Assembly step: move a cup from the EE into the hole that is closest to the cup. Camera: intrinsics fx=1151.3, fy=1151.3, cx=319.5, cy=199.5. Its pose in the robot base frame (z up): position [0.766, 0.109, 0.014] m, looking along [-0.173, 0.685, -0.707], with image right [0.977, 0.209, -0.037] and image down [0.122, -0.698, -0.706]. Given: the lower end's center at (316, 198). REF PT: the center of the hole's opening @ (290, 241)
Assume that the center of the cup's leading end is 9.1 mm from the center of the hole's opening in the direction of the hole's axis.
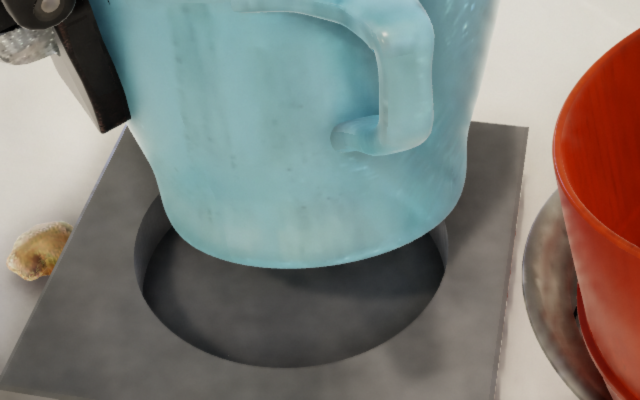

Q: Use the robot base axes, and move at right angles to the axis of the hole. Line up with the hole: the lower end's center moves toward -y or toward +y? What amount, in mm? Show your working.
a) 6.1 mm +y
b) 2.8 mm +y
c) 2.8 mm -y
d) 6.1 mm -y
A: Move to the right ≈ -6.6 mm, along [0.96, 0.27, 0.00]
Move further from the camera ≈ -4.5 mm, along [-0.27, 0.96, 0.00]
y: -6.6 × 0.27 + -4.5 × 0.96 = -6.1 mm
Answer: d
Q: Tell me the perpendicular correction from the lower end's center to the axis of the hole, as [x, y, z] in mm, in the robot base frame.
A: [-5.2, -6.1, 0.0]
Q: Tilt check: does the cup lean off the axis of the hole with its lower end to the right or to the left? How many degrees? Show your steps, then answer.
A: Lower end at (316, 198)
30 mm back along its center line: (301, 77)
If it were straight, that would be at (310, 98)
The difference has a component of 7.6 px to the left
At about 4.63 px/mm, that's 7.6 / 4.63 = 1.6 mm
Its back end leans asin(1.6 / 30) = 3° that way, so its lower end points to the right
Answer: 3° right
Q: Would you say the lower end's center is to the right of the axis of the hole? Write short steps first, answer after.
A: Lower end at (316, 198), hole at (290, 241)
Gap along the axis ≈ 9.1 mm
Pushed straight in, it lands at (317, 225)
Its miss has a component of 28.2 px to the right
Scale that way ≈ 4.25 px/mm
Offset = 28.2 / 4.25 = 6.6 mm
Answer: Yes
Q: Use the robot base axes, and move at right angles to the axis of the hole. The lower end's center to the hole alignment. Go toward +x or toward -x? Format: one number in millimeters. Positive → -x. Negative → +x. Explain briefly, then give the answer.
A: Move to the right ≈ -6.6 mm, along [0.96, 0.27, 0.00]
Move further from the camera ≈ -4.5 mm, along [-0.27, 0.96, 0.00]
x: -6.6 × 0.96 + -4.5 × -0.27 = -5.1 mm
Answer: 5.1
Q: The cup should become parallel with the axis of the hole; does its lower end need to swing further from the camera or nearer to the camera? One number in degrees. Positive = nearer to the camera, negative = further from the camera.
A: -17
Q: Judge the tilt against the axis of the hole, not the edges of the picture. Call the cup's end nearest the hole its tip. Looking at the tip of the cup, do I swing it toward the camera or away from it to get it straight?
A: Away
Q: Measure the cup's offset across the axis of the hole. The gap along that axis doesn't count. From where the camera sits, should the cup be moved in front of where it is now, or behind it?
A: in front
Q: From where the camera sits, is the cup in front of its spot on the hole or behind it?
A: behind
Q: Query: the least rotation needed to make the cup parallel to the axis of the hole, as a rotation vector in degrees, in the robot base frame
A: [16, 8, 0]
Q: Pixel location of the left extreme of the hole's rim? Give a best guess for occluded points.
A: (133, 251)
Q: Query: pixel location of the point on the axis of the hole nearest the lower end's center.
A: (288, 213)
